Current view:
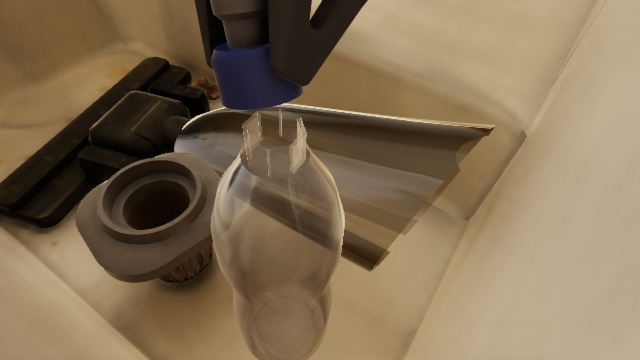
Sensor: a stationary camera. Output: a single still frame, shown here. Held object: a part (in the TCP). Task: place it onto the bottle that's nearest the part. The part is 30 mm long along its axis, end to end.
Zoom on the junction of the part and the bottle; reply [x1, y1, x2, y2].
[150, 0, 390, 240]
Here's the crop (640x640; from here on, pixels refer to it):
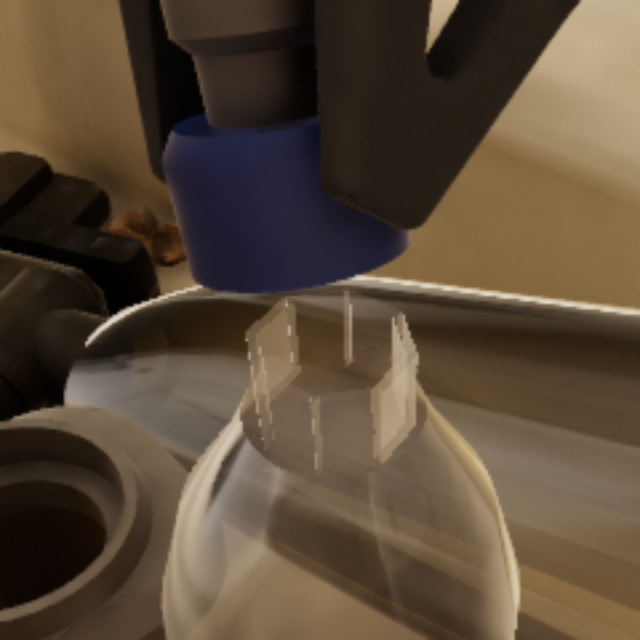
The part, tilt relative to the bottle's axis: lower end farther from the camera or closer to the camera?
closer
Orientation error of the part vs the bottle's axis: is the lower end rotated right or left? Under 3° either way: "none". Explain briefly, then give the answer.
Lower end at (301, 253)
20 mm back along its center line: (265, 75)
If it were straight, that would be at (288, 94)
The difference has a component of 22.6 px left
At about 9.5 px/mm, that's 22.6 / 9.5 = 2.4 mm
Its upper end leans asin(2.4 / 20) = 7° that way, so its lower end points right
Answer: right
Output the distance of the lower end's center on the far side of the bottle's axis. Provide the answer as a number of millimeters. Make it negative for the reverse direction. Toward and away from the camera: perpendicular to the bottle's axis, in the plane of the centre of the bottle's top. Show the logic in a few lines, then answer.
Lower end at (301, 253), bottle at (331, 343)
Gap along the axis ≈ 7.9 mm
Pushed straight on, it lands at (305, 304)
Its miss has a component of 39.3 px farther from the camera
Scale that way ≈ 5.3 px/mm
Offset = 39.3 / 5.3 = 7.4 mm
Answer: 7.4
